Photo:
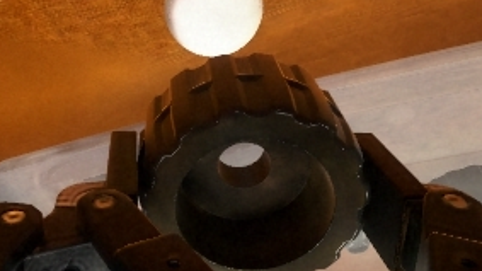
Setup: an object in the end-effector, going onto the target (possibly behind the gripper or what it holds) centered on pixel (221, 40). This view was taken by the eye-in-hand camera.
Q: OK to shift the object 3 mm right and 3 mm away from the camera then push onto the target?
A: Not yet. That move goes the wrong way. Tilt the object's rear end 23 degrees away from the camera, pivoting on its leading end. Move the object 3 mm right and 3 mm toward the camera. Then slide it straight on.
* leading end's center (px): (238, 144)
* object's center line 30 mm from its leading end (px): (253, 204)
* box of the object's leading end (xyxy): [138, 51, 340, 225]
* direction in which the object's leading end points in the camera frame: [0.05, -0.40, 0.91]
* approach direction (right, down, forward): [-0.07, -0.72, 0.69]
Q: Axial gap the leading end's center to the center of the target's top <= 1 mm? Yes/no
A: no
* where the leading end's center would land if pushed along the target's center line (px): (215, 48)
